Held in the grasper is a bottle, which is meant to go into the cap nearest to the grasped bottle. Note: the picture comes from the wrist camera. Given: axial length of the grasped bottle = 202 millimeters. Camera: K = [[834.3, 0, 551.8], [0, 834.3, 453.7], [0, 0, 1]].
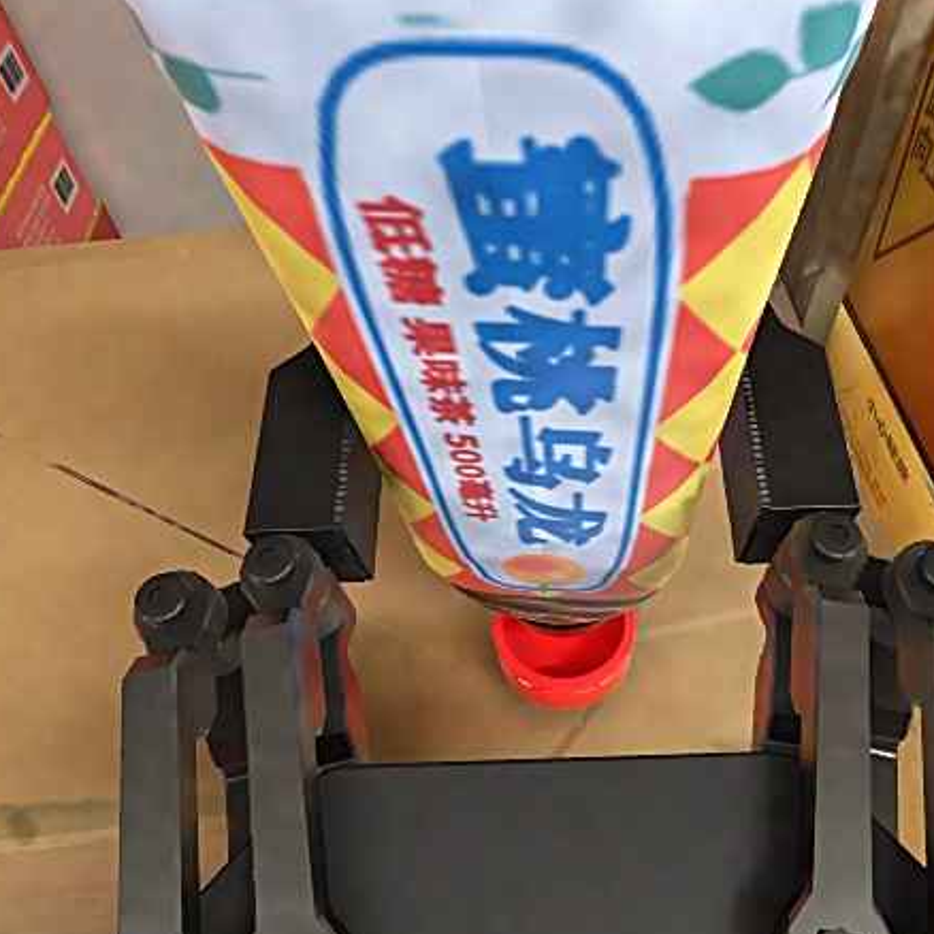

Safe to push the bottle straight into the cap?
No. Tilt the bottle's top 10.3 degrees further from the camera, pivoting on its lower end. Shift the bottle 8.6 mm nearer to the camera. Then push it straight in.
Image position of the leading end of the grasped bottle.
(563, 577)
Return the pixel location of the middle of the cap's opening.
(563, 620)
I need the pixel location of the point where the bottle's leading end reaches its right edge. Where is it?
(624, 574)
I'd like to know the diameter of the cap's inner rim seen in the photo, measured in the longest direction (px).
124
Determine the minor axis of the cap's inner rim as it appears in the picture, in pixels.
111
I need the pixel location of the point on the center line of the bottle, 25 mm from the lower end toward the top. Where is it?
(560, 543)
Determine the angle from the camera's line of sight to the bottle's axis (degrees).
20.0
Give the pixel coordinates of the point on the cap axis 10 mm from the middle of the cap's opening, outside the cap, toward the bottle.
(563, 602)
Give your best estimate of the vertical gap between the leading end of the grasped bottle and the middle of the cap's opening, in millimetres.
8.5
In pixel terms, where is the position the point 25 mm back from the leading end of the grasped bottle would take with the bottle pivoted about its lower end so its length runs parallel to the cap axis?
(561, 527)
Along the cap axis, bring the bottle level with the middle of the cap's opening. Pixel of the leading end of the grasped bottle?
(563, 592)
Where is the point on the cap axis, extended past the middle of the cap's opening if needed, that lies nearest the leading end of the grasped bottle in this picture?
(563, 605)
